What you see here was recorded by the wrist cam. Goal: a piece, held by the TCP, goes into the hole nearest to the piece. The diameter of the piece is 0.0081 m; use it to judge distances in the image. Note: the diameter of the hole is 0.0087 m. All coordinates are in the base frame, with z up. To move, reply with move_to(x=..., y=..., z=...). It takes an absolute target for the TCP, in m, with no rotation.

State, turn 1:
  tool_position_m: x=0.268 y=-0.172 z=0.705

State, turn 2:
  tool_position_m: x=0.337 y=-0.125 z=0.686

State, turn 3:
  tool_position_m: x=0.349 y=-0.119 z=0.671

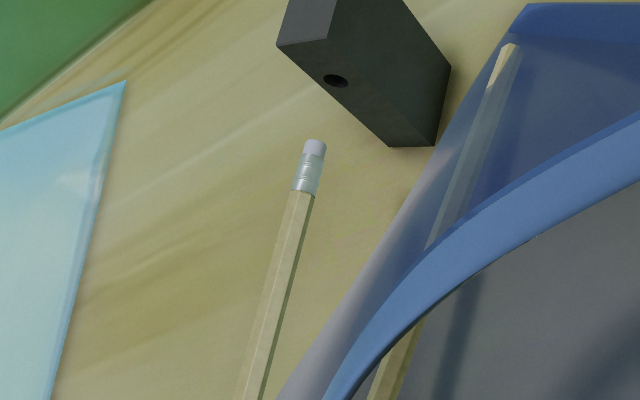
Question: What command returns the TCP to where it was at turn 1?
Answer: move_to(x=0.268, y=-0.172, z=0.705)

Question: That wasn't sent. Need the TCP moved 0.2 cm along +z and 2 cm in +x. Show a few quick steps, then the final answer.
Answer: Now at x=0.349 y=-0.119 z=0.671
Move by x=0.020 y=0.000 z=0.002
x: 0.349 + 0.020 = 0.369
y: -0.119 + 0.000 = -0.119
z: 0.671 + 0.002 = 0.673
=> move_to(x=0.369, y=-0.119, z=0.673)
